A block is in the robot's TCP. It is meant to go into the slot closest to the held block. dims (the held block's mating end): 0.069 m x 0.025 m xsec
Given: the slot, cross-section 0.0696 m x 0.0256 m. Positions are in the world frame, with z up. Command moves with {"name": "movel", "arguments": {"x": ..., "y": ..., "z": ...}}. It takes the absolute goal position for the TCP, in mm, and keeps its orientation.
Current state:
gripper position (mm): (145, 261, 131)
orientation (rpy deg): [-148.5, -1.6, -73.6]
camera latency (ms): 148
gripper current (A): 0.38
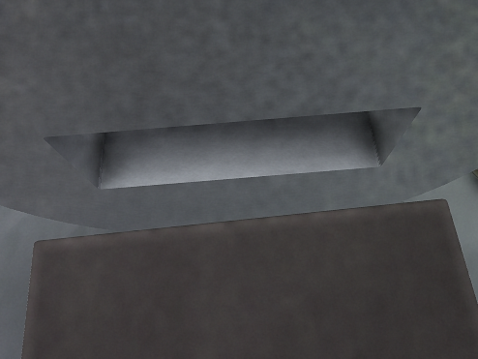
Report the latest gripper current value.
0.38 A
